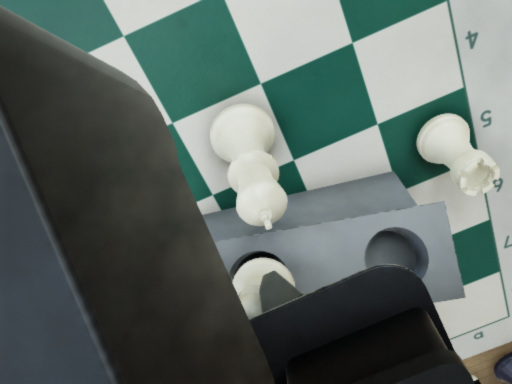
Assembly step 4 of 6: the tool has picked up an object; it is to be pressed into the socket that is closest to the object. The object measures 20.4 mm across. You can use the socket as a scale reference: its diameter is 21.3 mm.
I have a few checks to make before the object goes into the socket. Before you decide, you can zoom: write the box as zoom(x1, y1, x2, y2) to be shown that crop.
zoom(210, 220, 340, 350)
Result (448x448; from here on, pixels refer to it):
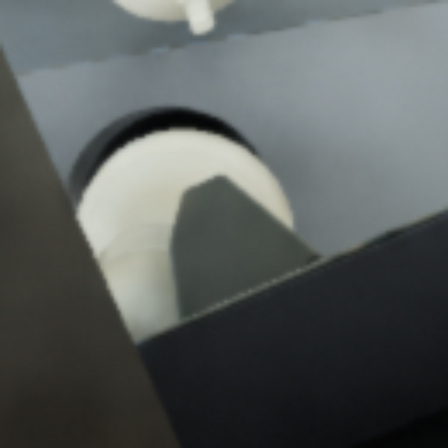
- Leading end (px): [186, 233]
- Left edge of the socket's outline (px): [61, 214]
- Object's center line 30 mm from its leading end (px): [144, 332]
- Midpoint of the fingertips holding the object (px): [144, 275]
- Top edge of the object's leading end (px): [183, 127]
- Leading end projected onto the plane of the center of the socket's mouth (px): [190, 230]
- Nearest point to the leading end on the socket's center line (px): [163, 217]

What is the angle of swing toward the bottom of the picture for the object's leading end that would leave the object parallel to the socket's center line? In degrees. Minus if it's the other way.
+12

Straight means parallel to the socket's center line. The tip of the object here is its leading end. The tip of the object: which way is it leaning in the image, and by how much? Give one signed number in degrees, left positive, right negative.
-3°

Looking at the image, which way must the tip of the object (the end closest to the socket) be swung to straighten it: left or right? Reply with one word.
left

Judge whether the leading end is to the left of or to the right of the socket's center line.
Right

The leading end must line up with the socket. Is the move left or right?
Left

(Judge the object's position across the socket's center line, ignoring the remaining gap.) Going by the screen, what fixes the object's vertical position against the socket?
Bring it higher

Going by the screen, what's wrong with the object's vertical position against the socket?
It's low
